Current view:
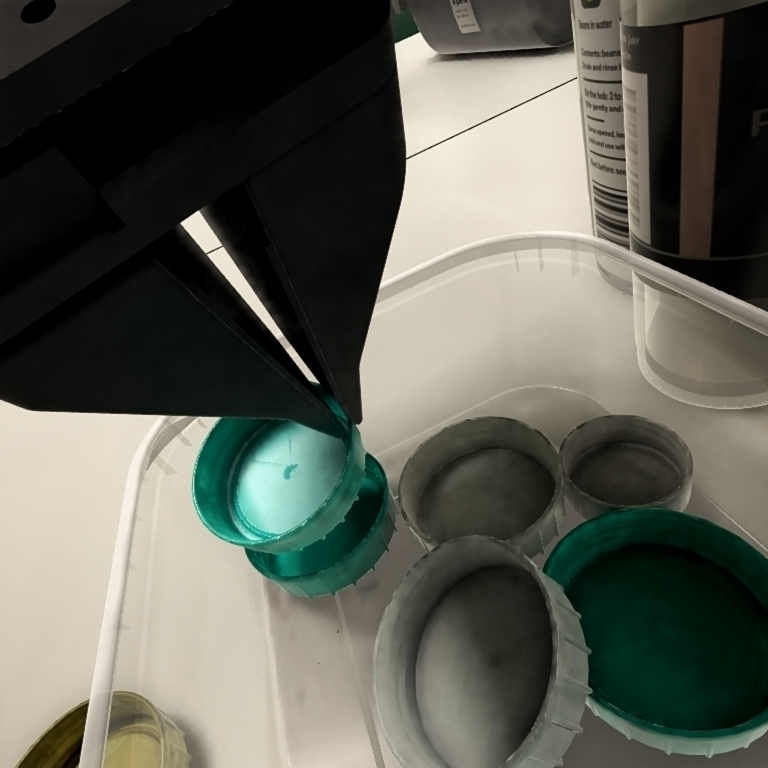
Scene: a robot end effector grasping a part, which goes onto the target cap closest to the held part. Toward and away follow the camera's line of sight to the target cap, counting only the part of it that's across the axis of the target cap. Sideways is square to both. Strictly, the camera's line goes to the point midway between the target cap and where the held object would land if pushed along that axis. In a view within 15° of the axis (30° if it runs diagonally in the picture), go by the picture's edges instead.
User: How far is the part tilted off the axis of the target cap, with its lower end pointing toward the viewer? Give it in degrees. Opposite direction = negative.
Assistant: -14.9
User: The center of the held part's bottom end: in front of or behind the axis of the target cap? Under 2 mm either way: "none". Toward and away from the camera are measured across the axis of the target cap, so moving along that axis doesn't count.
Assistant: none
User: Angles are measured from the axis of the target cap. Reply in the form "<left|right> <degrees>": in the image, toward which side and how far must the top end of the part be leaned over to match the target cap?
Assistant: right 8.7
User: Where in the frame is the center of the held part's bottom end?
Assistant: [293, 474]
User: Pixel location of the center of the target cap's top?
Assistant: [314, 505]
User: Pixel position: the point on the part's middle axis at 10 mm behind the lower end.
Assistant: [273, 458]
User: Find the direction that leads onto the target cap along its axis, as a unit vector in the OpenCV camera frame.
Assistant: [0.33, 0.74, 0.59]
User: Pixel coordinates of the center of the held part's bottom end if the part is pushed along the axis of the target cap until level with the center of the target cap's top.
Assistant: [313, 504]
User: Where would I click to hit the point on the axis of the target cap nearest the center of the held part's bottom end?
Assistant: [293, 475]
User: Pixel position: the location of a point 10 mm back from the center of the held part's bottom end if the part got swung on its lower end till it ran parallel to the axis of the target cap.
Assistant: [274, 447]
